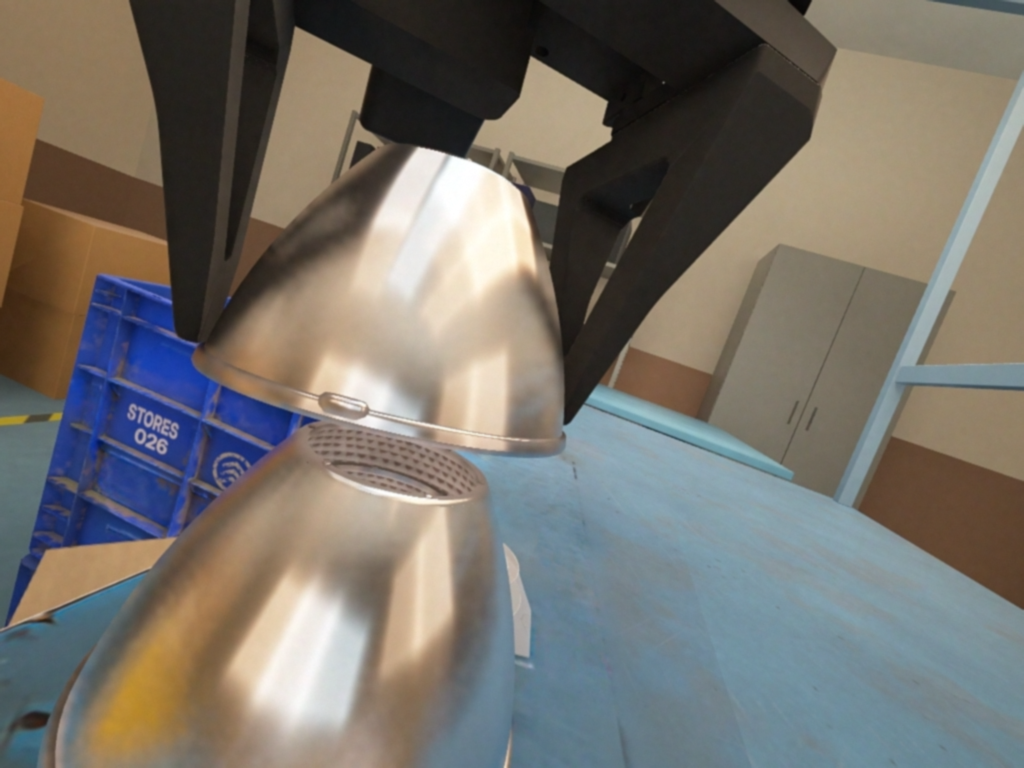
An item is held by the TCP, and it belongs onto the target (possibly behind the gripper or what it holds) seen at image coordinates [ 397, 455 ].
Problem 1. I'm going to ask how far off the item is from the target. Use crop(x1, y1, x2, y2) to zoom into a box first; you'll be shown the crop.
crop(20, 70, 650, 700)
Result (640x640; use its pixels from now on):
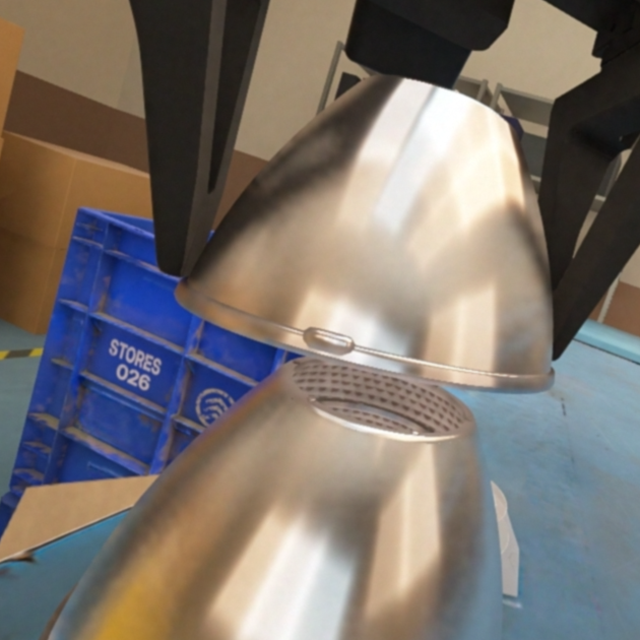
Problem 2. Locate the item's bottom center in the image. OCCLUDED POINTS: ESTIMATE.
[382, 335]
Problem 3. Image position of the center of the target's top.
[383, 391]
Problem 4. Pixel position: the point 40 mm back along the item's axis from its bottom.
[434, 141]
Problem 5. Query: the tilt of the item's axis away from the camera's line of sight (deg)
82°
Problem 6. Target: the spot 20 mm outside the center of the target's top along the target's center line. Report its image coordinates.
[421, 276]
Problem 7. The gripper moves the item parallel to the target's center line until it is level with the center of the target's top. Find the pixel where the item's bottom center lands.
[375, 356]
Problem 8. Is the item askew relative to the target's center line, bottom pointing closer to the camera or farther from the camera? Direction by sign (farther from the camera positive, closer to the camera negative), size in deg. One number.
-4
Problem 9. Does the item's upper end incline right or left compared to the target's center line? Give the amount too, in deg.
left, 3°
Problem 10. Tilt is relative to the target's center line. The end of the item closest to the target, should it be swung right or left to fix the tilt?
It should be swung left.
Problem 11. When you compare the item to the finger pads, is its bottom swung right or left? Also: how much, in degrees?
0°
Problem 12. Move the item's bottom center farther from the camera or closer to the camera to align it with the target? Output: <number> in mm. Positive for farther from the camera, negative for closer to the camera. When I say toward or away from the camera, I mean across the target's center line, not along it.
-20
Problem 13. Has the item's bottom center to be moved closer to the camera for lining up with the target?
yes
